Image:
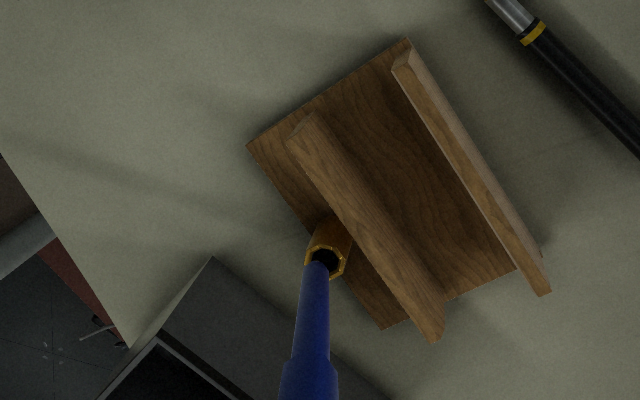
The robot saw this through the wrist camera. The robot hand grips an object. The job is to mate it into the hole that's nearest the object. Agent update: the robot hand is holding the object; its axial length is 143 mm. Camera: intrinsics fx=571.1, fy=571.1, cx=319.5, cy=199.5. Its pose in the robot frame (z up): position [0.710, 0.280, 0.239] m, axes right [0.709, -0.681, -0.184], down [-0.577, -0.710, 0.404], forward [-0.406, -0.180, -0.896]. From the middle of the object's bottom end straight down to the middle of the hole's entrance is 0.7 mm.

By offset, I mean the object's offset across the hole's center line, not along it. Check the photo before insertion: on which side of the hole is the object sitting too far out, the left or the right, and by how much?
The left, 3.1 mm

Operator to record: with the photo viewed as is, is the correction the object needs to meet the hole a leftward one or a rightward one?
Rightward

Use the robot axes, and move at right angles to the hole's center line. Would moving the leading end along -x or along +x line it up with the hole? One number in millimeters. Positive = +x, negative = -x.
2.6

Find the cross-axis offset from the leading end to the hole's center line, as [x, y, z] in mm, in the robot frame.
[2.6, -2.2, 0.0]

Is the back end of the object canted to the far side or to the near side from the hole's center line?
near side

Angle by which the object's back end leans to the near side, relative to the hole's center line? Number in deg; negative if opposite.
16

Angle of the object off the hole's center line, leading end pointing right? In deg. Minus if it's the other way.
-5

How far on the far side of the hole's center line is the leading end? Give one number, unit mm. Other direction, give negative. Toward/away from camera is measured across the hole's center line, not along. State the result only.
1.2

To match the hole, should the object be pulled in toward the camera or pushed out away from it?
Pulled in

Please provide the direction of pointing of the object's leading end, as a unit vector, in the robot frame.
[-0.29, -0.06, -0.96]

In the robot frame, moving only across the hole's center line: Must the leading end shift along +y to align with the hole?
no
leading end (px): [316, 262]
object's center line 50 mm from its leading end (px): [313, 306]
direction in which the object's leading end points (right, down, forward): [0.01, -0.18, 0.98]
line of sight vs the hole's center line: 32°
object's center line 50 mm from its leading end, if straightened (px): [287, 337]
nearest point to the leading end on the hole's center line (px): [324, 263]
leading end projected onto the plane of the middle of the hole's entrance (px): [316, 262]
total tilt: 17°
